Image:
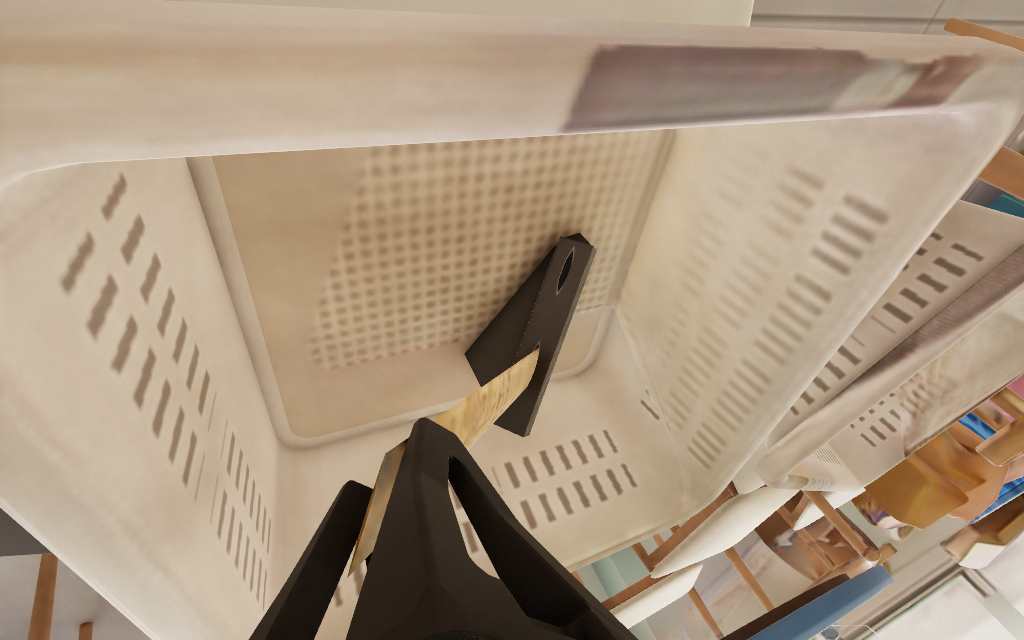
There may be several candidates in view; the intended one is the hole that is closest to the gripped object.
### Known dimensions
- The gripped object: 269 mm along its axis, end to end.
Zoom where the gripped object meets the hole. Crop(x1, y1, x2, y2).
crop(460, 310, 570, 420)
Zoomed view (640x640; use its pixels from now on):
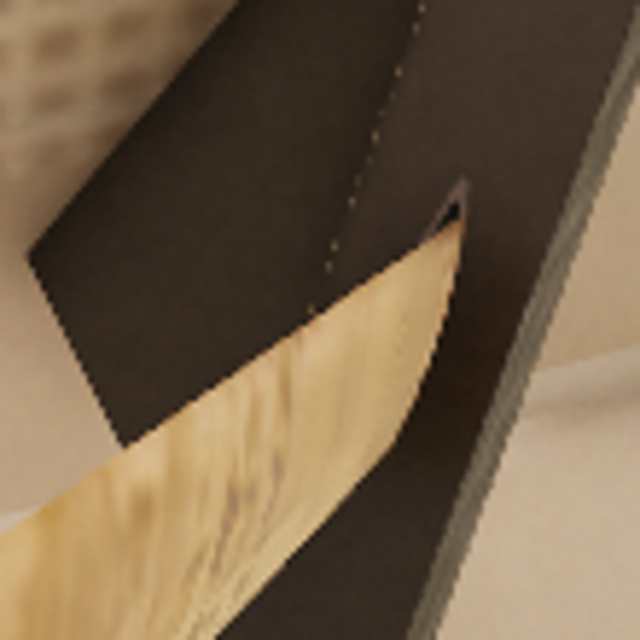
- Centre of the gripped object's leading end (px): (425, 334)
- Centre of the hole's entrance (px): (414, 319)
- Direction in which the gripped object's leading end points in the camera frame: [0.19, -0.04, 0.98]
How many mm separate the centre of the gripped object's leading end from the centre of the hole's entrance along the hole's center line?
Can't tell exactly at this size: probably 0 to 40 mm. A closer look would help.
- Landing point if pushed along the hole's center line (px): (435, 335)
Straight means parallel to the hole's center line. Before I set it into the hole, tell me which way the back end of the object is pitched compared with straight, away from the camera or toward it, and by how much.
Toward the camera by 8°
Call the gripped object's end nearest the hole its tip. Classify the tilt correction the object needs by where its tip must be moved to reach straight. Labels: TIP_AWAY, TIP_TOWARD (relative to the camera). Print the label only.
TIP_TOWARD
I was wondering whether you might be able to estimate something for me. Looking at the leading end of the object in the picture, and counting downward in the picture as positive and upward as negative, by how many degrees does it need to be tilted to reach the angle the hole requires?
+9°
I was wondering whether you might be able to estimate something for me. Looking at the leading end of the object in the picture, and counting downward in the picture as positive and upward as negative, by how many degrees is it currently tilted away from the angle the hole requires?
-9°
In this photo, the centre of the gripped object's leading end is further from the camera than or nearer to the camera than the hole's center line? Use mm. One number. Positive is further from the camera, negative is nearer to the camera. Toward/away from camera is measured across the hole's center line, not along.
-3.1
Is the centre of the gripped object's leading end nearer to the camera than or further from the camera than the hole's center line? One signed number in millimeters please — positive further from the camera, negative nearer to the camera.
-3.1
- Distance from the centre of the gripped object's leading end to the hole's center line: 3.6 mm
